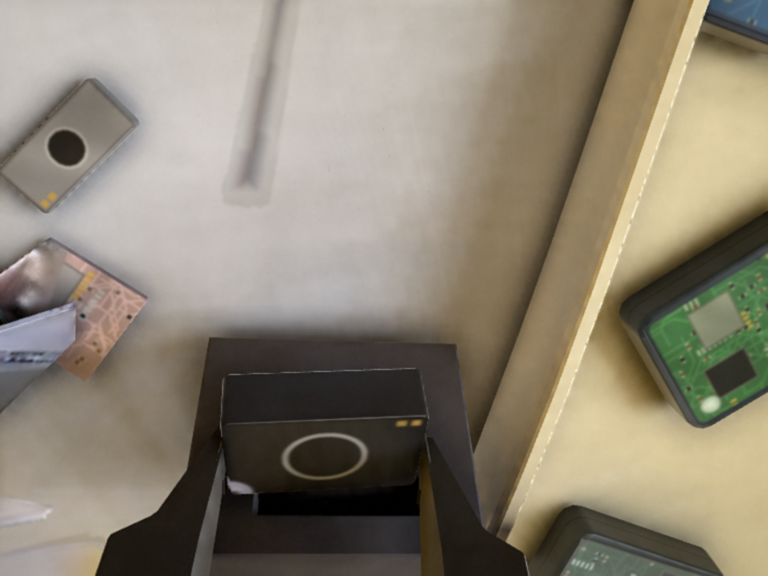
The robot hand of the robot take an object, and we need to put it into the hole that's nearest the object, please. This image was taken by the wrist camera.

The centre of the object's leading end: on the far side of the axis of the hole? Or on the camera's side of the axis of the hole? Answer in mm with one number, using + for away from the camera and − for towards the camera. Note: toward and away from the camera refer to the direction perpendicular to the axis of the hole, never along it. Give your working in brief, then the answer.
Leading end at (321, 466), hole at (344, 489)
Gap along the axis ≈ 7.7 mm
Pushed straight in, it lands at (320, 486)
Its miss has a component of 1.5 px away from the camera
Scale that way ≈ 4.32 px/mm
Offset = 1.5 / 4.32 = 0.3 mm
Final answer: +0.3
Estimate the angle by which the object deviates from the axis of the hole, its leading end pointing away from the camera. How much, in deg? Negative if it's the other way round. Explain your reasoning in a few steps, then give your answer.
If it were straight, the object would be seen about 33° from end-on
It's seen about 31° from end-on
Its back end leans 33 - 31 = 2° towards the camera, so its leading end points away from the camera
Final answer: +2
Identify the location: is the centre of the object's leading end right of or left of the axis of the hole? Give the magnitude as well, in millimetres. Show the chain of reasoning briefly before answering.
Leading end at (321, 466), hole at (344, 489)
Gap along the axis ≈ 7.7 mm
Pushed straight in, it lands at (320, 486)
Its miss has a component of 24.0 px left
Scale that way ≈ 4.86 px/mm
Offset = 24.0 / 4.86 = 4.9 mm
Final answer: 4.9 mm left
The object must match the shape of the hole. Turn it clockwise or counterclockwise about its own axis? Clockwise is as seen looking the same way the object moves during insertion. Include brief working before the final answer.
Across its leading end, its midline runs from (229, 470) to (411, 461)
Matched to the hole, that would run from (230, 465) to (411, 466)
So it's rolled about 4° counterclockwise
Final answer: Clockwise
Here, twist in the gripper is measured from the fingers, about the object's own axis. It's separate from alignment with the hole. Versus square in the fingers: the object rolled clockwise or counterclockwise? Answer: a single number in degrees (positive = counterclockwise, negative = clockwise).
+6
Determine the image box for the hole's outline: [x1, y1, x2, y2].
[251, 464, 435, 516]
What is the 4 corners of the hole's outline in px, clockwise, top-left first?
(256, 464), (430, 466), (435, 516), (251, 515)
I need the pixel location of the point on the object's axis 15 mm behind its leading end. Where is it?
(323, 422)
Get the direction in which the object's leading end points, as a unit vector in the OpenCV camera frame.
[-0.08, 0.70, 0.71]
